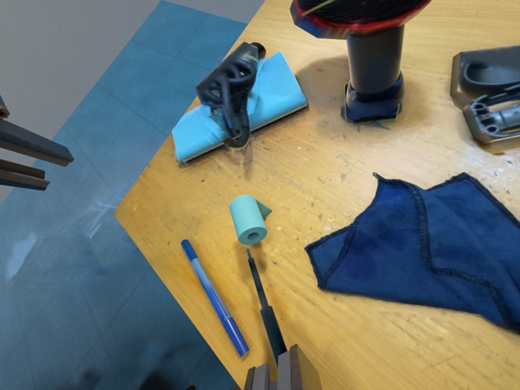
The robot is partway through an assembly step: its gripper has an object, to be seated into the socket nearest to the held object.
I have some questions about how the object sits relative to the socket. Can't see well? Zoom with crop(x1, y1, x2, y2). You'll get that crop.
crop(200, 220, 300, 320)
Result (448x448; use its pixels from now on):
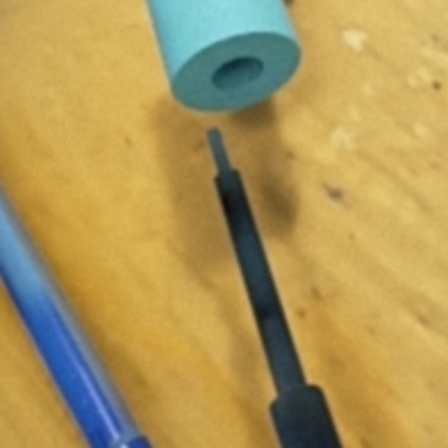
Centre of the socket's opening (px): [237, 73]
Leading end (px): [212, 131]
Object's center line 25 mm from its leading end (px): [255, 261]
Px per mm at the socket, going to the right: 5.9
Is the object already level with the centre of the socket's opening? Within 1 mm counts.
No
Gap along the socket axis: 4 mm
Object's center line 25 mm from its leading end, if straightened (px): [253, 266]
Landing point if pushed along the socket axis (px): [206, 112]
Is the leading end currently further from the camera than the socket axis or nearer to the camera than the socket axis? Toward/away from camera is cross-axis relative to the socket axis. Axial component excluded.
Further
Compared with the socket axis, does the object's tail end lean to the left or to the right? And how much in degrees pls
1 deg right
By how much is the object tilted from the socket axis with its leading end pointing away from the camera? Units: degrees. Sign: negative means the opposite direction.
3
